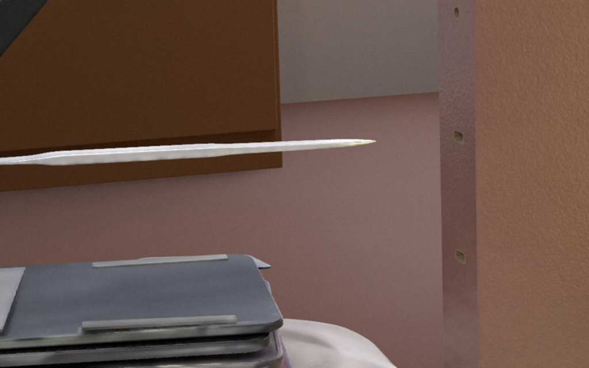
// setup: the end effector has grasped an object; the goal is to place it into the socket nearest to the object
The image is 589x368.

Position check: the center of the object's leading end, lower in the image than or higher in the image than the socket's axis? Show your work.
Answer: Leading end at [375, 141], socket at [458, 137]
Gap along the axis ≈ 26.2 mm
Pushed straight in, it lands at [454, 132]
Its miss has a component of 5.2 px up in the image
Scale that way ≈ 3.27 px/mm
Offset = 5.2 / 3.27 = 1.6 mm
=> higher
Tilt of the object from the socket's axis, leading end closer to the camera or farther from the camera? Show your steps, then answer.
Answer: Leading end at [375, 141]
50 mm back along its center line: [218, 149]
If it were straight, that would be at [216, 159]
The difference has a component of 2.2 px closer to the camera
At about 0.94 px/mm, that's 2.2 / 0.94 = 2.3 mm
Its rear end leans asin(2.3 / 50) = 3° that way, so its leading end points farther from the camera
=> farther
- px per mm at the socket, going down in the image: 3.3
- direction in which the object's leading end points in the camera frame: [0.93, -0.06, 0.36]
